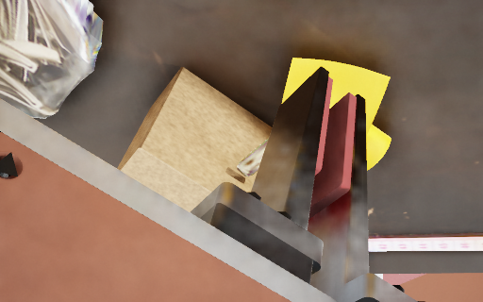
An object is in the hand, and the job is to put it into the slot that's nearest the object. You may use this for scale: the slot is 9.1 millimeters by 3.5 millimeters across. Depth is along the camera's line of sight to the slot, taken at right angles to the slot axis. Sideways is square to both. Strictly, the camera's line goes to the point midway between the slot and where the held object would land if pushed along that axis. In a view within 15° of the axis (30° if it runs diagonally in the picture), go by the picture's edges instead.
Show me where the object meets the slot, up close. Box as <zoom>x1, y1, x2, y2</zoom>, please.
<zoom>180, 110, 280, 210</zoom>
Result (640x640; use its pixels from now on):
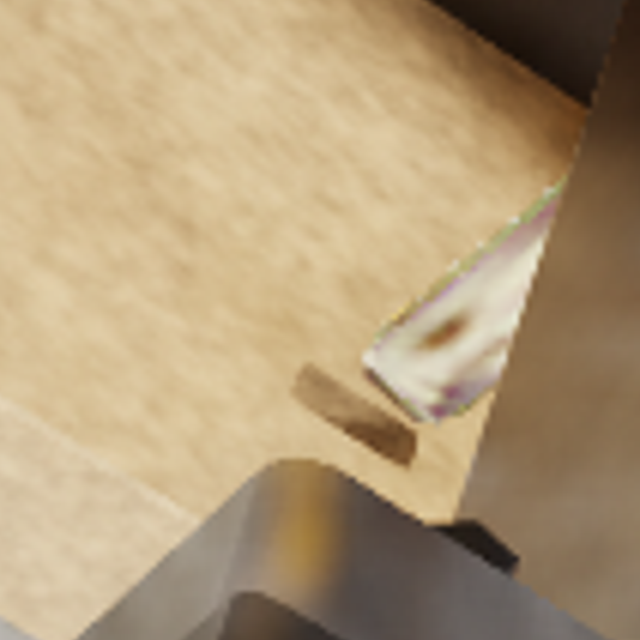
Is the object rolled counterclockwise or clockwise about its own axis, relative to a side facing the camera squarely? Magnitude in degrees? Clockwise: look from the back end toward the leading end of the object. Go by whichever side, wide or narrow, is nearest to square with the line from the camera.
Counterclockwise, 11°
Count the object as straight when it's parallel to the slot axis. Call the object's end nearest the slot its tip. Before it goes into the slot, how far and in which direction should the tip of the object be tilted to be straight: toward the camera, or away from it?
4° toward the camera
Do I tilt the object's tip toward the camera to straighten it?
Yes.
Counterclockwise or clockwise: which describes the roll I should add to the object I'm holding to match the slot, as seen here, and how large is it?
Counterclockwise, 13°.
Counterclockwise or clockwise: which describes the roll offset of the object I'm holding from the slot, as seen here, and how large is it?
Clockwise, 13°.
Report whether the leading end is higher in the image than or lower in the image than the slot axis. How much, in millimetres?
Lower, 1 mm
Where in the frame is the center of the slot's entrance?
[355, 416]
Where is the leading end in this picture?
[392, 395]
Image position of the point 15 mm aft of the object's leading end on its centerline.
[527, 283]
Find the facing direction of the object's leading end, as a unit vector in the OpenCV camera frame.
[-0.53, 0.46, 0.71]
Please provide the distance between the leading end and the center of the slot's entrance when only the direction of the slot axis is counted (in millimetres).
3 mm
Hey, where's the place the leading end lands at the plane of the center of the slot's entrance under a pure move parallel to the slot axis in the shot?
[363, 421]
